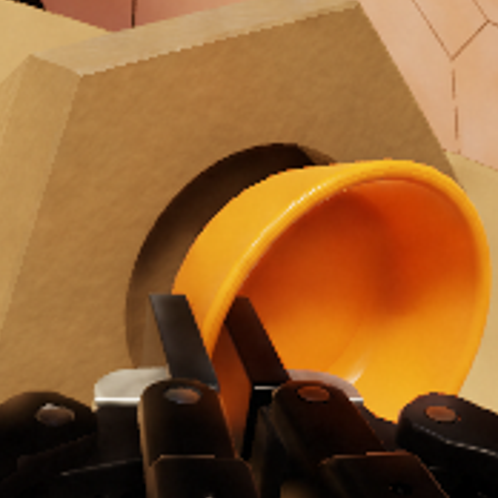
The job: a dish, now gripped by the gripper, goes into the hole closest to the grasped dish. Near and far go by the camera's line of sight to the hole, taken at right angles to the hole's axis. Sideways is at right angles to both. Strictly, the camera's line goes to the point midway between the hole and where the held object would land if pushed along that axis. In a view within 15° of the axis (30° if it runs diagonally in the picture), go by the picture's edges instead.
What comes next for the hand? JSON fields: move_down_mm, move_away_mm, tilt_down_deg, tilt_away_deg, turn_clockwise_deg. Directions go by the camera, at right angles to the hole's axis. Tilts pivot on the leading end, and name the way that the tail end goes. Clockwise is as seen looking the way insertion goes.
{"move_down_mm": 1.1, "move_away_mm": 9.1, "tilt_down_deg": -1, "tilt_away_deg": -1, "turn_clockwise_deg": 0}
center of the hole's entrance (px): (260, 291)
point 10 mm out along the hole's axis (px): (284, 306)
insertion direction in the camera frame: [-0.40, -0.30, 0.87]
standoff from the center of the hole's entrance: 0.0181 m
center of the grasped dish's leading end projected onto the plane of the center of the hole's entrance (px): (238, 271)
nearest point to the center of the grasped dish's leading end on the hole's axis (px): (304, 319)
